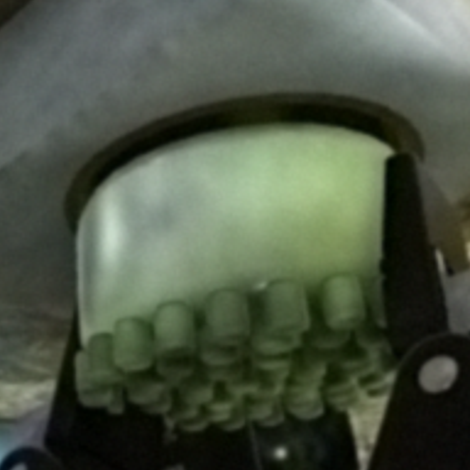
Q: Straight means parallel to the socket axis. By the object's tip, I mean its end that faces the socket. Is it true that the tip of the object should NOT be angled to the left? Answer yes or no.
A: no

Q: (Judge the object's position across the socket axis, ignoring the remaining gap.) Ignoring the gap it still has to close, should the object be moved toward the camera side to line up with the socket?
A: No

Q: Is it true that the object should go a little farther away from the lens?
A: Yes

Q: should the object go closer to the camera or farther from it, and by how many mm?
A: farther from the camera, 3 mm
